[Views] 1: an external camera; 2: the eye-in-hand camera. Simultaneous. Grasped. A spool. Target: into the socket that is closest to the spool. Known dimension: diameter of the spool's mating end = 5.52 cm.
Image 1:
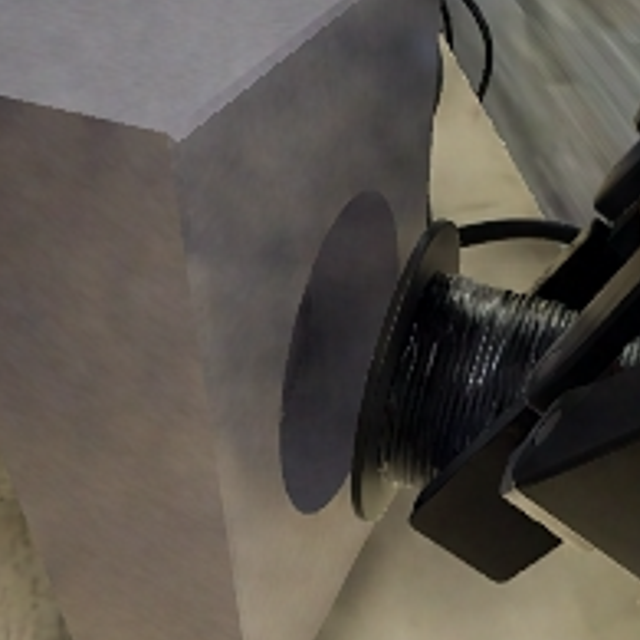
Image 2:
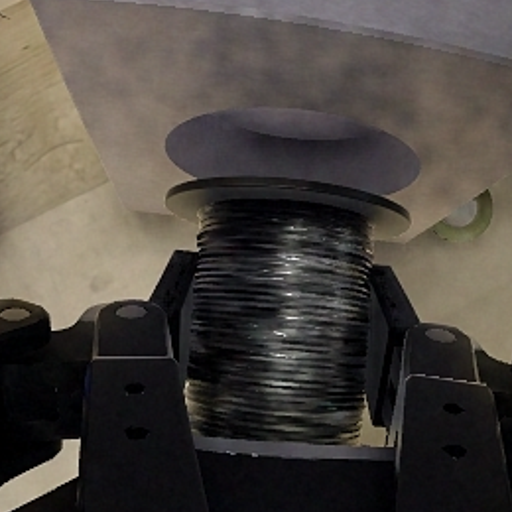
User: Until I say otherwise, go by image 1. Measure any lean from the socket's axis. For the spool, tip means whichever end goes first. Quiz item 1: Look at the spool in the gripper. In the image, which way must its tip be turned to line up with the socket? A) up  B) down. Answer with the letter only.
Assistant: B
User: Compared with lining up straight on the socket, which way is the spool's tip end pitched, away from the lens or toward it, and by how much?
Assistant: Toward the lens, 2°
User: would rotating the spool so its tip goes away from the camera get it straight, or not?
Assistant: yes
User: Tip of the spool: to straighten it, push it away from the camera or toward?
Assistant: Away
